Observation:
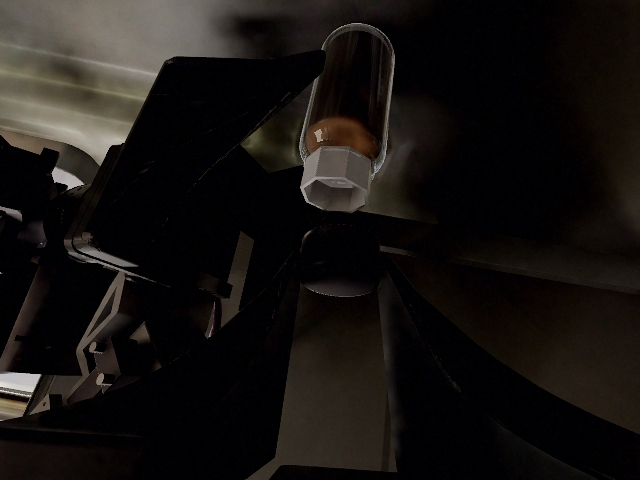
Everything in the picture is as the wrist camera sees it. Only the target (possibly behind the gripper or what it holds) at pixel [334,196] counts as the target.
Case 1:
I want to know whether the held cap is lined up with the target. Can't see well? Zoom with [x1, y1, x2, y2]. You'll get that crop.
[270, 140, 460, 330]
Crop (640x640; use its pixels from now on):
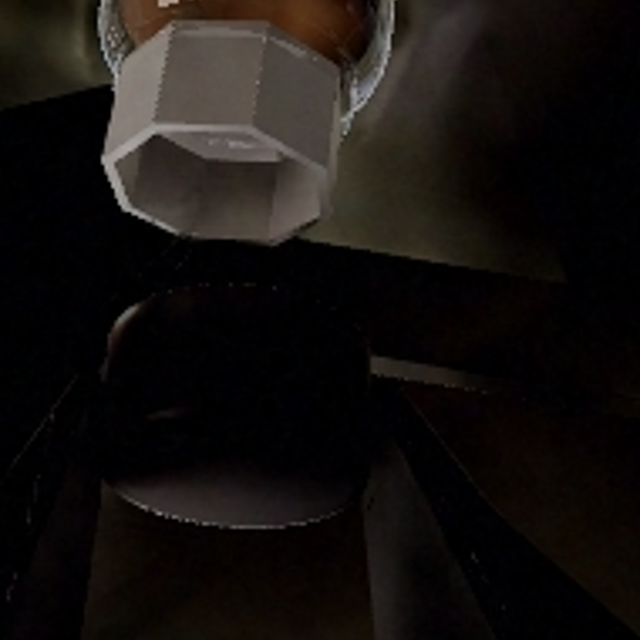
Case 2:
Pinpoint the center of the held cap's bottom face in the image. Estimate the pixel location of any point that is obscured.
(238, 354)
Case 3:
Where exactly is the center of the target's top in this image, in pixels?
(218, 191)
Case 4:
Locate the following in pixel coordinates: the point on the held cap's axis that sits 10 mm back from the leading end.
(233, 418)
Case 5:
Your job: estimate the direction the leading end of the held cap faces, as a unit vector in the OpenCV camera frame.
[0.10, -0.86, 0.51]
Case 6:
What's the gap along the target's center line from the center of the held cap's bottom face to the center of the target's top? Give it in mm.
15.7 mm
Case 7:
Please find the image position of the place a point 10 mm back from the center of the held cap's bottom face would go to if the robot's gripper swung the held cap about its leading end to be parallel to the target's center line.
(228, 421)
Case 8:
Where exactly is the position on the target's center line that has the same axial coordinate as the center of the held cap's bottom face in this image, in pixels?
(200, 298)
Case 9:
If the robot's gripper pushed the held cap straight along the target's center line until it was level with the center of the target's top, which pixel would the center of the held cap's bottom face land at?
(253, 255)
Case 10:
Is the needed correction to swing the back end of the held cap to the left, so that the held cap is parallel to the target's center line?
yes
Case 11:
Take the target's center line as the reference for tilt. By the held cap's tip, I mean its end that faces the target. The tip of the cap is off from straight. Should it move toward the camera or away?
toward
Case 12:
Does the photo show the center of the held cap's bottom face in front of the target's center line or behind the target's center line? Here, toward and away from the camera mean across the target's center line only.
behind
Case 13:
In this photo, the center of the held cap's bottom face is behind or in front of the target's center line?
behind
